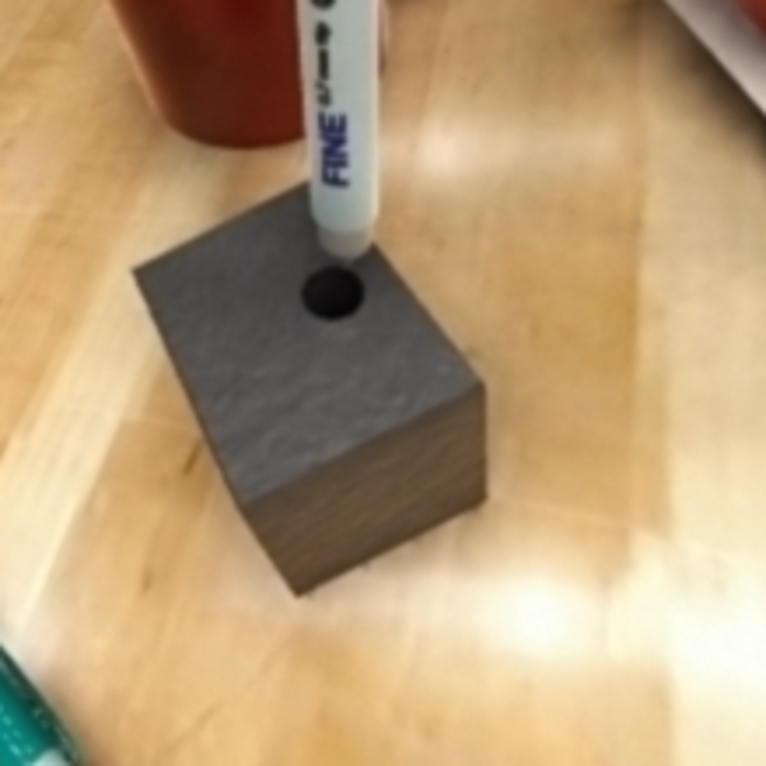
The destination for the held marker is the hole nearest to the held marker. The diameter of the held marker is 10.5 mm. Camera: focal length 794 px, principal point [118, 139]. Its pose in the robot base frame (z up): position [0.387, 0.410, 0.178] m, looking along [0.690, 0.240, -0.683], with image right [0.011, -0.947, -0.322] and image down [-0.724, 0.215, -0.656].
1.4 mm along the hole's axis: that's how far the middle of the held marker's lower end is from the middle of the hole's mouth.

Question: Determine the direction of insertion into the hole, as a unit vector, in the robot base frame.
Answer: [0.00, 0.00, -1.00]
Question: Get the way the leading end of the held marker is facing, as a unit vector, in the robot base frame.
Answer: [-0.11, 0.12, -0.99]
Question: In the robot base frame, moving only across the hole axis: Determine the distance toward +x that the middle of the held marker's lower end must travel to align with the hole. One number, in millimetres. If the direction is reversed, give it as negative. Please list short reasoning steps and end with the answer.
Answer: Move to the right ≈ -3.4 mm, along [0.03, -1.00, 0.00]
Move further from the camera ≈ -3.8 mm, along [1.00, 0.03, 0.00]
x: -3.4 × 0.03 + -3.8 × 1.0 = -3.9 mm
=> -3.9
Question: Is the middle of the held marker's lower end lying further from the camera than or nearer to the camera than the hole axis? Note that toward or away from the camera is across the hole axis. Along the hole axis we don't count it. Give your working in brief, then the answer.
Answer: Leading end at [346, 266], hole at [332, 292]
Gap along the axis ≈ 1.4 mm
Pushed straight in, it lands at [347, 271]
Its miss has a component of 18.4 px further from the camera
Scale that way ≈ 4.86 px/mm
Offset = 18.4 / 4.86 = 3.8 mm
=> Further
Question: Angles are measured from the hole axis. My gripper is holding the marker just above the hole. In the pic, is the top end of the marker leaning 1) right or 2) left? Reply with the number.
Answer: 1
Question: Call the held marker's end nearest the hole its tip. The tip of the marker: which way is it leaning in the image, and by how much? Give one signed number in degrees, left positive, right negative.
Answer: 7°
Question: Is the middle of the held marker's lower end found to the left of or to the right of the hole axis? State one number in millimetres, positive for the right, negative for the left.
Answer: 3.4
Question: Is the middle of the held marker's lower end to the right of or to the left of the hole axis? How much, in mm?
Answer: Right, 3.4 mm
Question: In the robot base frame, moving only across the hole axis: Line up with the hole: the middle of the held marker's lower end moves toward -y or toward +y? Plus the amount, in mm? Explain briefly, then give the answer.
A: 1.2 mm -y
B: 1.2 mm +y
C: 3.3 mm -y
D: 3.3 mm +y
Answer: Move to the right ≈ -3.4 mm, along [0.03, -1.00, 0.00]
Move further from the camera ≈ -3.8 mm, along [1.00, 0.03, 0.00]
y: -3.4 × -1.0 + -3.8 × 0.03 = 3.3 mm
=> D
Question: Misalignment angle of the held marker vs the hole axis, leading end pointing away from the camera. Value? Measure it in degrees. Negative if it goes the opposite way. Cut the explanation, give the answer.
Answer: -6
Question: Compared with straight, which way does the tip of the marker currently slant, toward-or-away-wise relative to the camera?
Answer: Toward the camera
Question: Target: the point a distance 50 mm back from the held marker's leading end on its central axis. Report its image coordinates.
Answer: [338, 32]
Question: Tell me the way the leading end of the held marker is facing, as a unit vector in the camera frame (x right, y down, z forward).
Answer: [0.20, 0.75, 0.63]
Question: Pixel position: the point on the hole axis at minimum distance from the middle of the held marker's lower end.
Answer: [331, 288]
